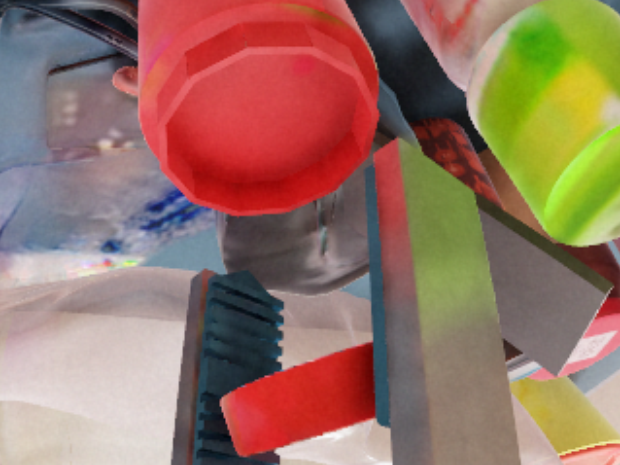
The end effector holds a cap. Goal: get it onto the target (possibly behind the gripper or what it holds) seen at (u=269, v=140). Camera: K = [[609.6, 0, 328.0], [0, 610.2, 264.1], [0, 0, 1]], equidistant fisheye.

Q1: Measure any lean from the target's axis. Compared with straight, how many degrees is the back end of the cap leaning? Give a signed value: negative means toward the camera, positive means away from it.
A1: +21°
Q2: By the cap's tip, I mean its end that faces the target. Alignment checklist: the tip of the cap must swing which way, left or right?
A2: right
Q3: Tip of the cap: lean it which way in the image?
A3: Right
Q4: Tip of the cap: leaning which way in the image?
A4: Left
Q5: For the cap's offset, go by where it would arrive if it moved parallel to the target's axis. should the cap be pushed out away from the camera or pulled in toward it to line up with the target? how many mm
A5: pulled in toward the camera, 31.6 mm
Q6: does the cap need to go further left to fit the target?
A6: yes
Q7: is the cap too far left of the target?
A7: no
